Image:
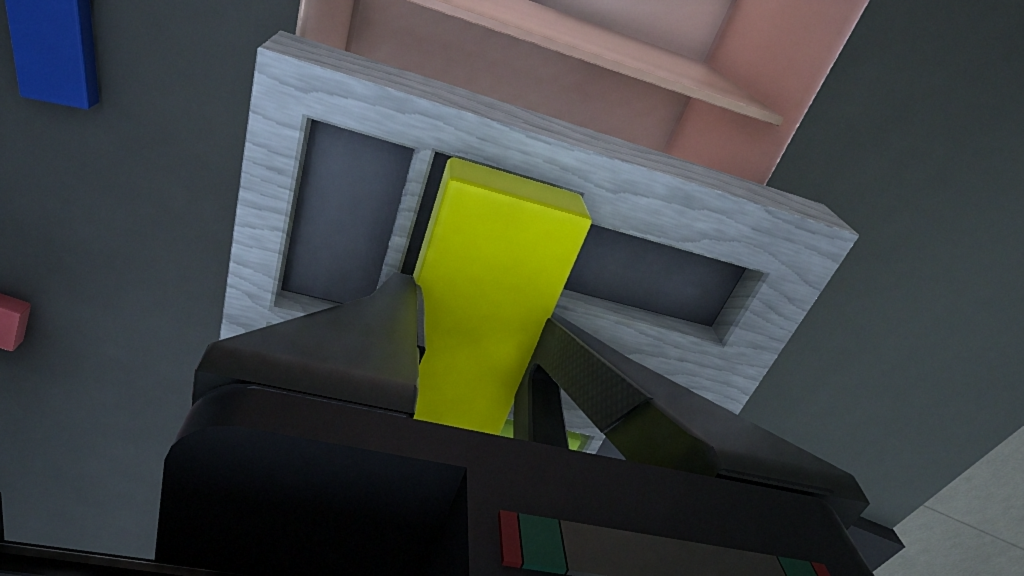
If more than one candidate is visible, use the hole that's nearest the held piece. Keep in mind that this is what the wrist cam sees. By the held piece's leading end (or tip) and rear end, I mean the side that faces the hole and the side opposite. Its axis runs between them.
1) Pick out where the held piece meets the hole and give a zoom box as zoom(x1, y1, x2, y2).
zoom(220, 76, 720, 576)
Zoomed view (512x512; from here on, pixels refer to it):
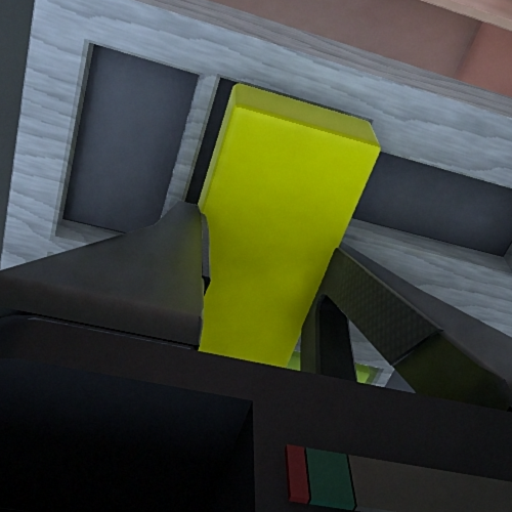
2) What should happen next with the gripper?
Move the held piece 1.9 mm left and 2.1 mm farther from the camera. Then push it straight in.
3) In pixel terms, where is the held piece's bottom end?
(261, 222)
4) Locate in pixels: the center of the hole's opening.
(252, 224)
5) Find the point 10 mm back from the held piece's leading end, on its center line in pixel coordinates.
(262, 247)
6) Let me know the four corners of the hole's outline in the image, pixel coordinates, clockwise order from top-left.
(218, 75), (371, 120), (279, 339), (150, 312)
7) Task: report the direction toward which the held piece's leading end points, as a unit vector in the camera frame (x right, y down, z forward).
[-0.08, -0.51, 0.86]
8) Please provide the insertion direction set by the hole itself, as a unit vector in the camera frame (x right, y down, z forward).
[-0.07, -0.53, 0.85]
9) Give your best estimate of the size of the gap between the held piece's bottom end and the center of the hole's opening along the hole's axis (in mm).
2.7 mm
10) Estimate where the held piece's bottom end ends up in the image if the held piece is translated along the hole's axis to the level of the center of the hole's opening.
(260, 215)
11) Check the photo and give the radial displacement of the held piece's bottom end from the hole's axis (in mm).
2.8 mm
